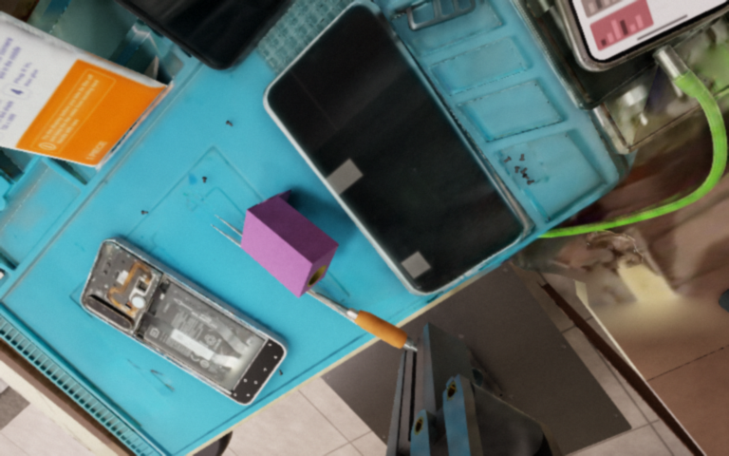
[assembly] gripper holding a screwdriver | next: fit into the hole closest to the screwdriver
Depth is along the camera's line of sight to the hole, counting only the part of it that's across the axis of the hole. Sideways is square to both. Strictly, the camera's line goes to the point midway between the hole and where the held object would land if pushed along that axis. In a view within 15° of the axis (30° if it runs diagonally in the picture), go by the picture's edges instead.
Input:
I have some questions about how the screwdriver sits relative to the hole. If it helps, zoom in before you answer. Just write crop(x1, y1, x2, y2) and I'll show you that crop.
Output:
crop(260, 230, 400, 370)
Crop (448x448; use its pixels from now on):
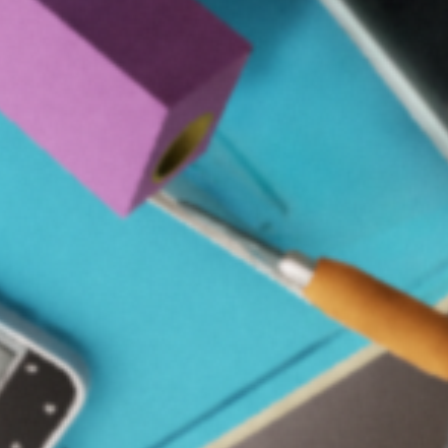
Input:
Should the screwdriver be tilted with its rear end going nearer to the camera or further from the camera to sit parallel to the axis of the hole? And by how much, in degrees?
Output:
13° nearer
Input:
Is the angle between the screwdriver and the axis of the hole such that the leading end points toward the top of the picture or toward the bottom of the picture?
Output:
Down
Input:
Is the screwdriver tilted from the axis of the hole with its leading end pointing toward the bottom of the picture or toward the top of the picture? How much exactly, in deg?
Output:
11° down
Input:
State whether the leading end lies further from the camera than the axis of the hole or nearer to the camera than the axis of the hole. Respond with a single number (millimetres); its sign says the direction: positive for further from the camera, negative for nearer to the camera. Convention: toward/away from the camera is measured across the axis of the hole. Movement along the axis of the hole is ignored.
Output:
-7.2
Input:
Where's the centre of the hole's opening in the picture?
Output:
(182, 147)
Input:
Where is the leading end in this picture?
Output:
(176, 201)
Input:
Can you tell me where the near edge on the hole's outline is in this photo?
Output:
(175, 140)
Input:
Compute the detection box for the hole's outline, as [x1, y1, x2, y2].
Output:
[156, 118, 207, 177]
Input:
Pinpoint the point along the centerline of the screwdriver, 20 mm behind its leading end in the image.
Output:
(283, 259)
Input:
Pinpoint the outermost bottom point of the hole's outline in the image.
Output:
(157, 176)
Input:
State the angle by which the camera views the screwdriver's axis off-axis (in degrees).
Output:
90
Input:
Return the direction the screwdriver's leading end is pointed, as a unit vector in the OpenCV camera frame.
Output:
[-0.87, -0.49, -0.04]
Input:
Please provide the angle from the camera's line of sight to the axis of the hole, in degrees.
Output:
75
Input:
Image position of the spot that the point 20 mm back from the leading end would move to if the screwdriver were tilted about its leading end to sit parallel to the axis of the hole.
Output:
(269, 281)
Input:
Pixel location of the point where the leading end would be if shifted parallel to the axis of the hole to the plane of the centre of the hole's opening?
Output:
(145, 174)
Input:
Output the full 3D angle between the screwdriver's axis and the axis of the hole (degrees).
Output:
17
